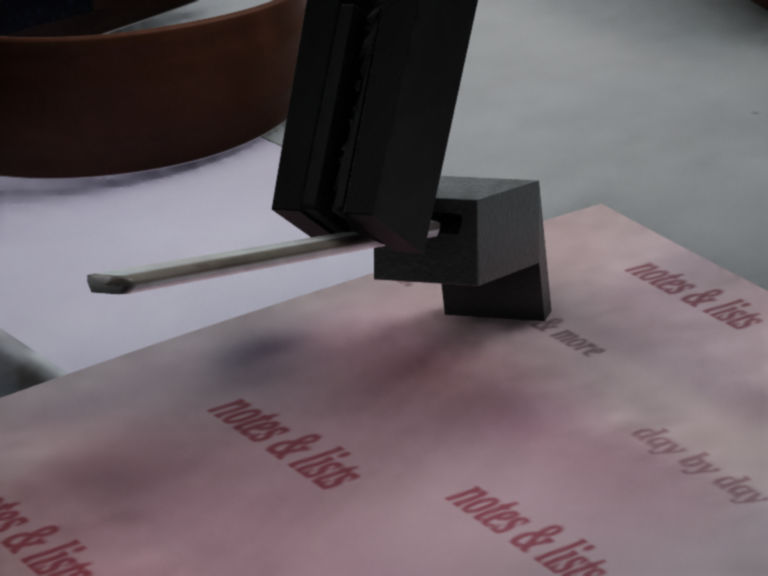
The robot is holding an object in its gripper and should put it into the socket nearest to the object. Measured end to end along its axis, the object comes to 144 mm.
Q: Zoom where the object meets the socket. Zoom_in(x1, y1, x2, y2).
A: zoom_in(380, 170, 480, 270)
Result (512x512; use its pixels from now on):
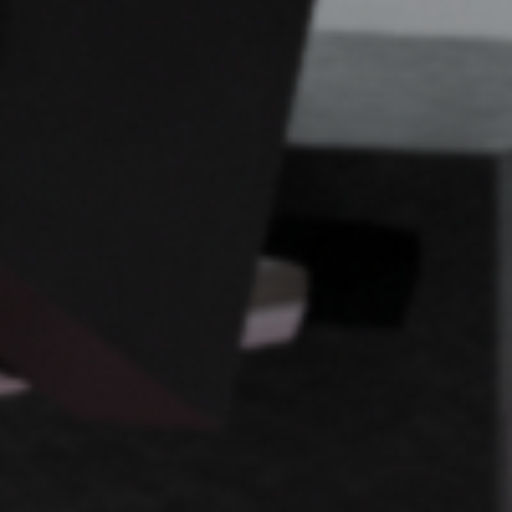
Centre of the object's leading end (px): x=251, y=294
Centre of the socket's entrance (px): x=323, y=271
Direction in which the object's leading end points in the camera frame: [0.42, -0.09, 0.90]
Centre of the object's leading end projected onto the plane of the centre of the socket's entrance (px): x=309, y=275
